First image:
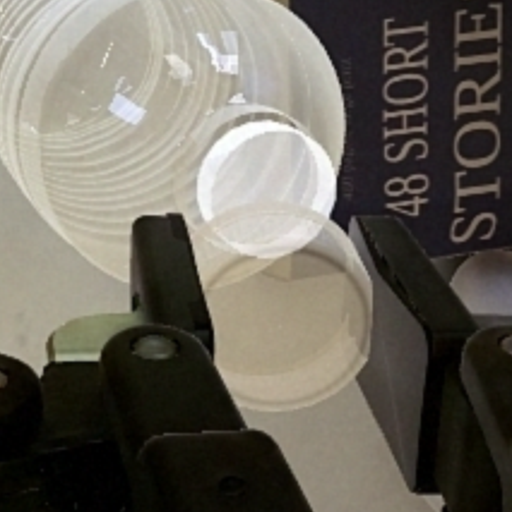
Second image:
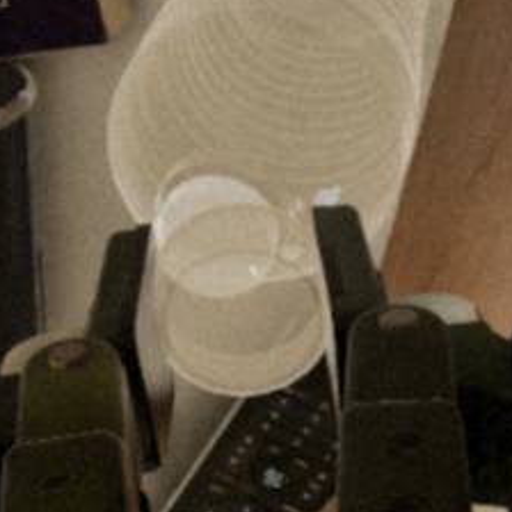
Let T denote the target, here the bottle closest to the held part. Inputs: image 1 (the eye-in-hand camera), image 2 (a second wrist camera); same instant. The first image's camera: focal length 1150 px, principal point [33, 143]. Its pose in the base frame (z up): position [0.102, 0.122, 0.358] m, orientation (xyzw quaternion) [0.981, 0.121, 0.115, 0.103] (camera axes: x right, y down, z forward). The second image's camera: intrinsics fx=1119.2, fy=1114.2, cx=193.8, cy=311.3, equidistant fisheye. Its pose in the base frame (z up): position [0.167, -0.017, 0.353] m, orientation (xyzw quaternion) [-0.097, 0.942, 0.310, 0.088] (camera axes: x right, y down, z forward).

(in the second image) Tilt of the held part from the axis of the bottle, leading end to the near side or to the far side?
far side
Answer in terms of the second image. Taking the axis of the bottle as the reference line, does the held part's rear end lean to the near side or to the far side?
near side
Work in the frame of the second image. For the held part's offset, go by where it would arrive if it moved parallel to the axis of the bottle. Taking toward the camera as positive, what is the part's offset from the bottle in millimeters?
11.0 mm
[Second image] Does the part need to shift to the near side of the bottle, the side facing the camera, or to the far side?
far
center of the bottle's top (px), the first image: [274, 194]
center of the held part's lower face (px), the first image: [265, 290]
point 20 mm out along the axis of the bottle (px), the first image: [329, 232]
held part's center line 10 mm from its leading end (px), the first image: [278, 323]
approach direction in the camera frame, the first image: [-0.20, -0.23, 0.95]
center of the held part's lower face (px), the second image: [241, 285]
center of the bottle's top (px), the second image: [211, 247]
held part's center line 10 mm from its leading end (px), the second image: [242, 317]
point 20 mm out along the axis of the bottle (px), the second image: [184, 311]
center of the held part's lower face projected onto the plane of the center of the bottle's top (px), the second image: [267, 211]
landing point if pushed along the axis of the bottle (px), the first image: [209, 240]
